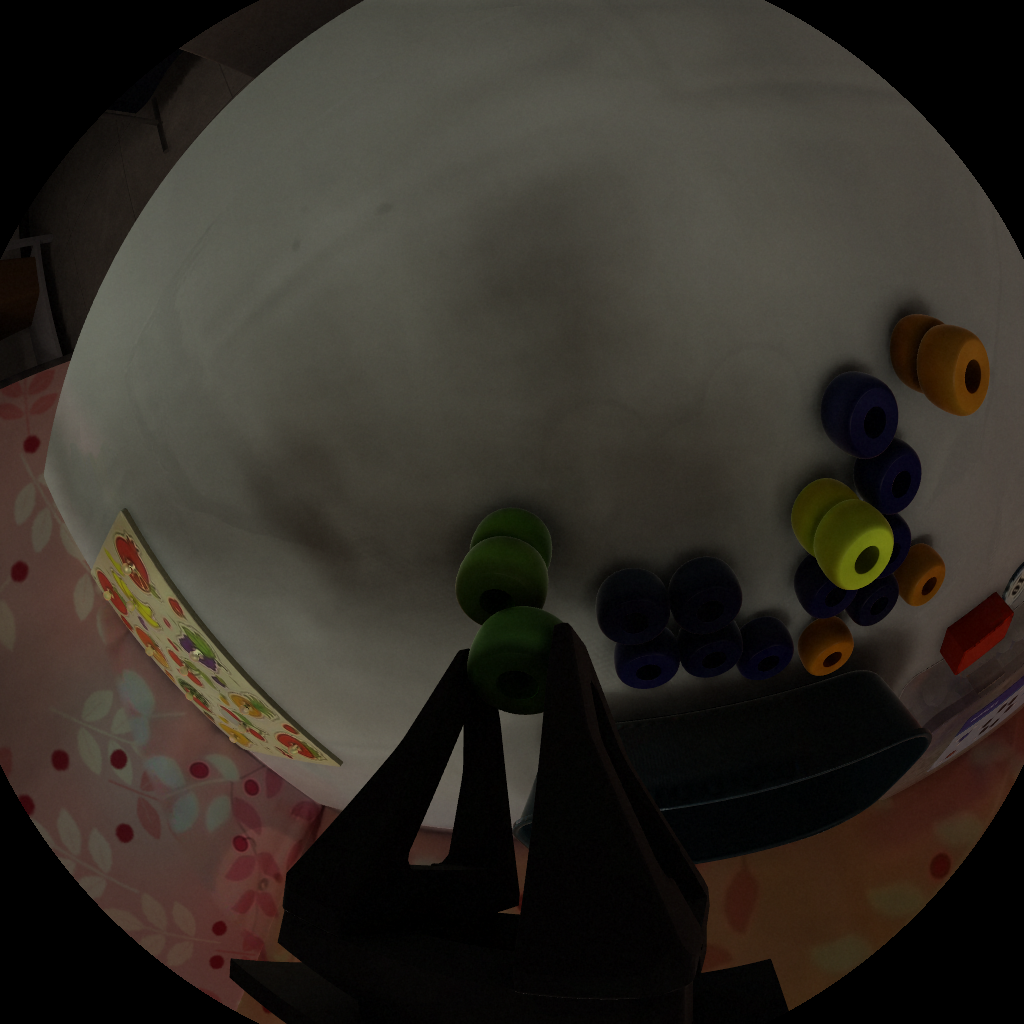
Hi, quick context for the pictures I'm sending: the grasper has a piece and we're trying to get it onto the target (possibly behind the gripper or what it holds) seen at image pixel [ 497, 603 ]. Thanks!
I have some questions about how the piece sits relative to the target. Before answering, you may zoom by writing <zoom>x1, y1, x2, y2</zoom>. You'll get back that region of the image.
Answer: <zoom>390, 510, 680, 800</zoom>
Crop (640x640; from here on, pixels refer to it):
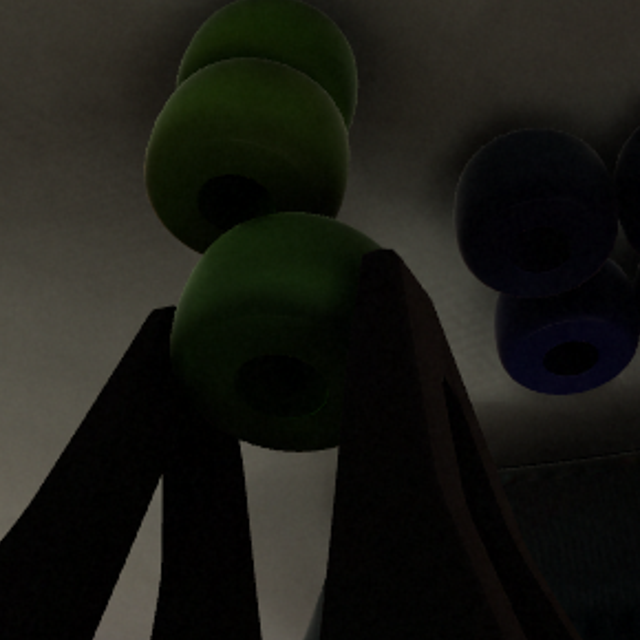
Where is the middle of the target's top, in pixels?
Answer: (236, 205)
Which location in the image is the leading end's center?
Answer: (304, 287)
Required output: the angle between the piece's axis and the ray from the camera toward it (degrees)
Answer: 40°
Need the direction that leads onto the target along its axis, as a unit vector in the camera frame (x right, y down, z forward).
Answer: [0.16, -0.47, 0.87]
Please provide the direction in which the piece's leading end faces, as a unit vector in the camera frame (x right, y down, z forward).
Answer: [0.17, -0.36, 0.92]
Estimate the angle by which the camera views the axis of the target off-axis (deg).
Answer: 43°
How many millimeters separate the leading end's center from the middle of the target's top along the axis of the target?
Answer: 9 mm
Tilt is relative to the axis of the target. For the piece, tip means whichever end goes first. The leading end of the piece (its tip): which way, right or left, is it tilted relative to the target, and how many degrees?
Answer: Right, 2°
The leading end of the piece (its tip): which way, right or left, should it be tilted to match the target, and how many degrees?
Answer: Left, 2°
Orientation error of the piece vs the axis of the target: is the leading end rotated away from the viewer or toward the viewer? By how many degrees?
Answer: away, 7°
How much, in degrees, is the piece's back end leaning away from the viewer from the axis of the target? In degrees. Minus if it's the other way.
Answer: -7
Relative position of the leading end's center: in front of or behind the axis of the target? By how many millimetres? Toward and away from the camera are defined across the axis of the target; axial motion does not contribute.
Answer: behind, 4 mm
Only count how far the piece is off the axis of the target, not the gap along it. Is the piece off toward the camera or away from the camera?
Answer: away from the camera
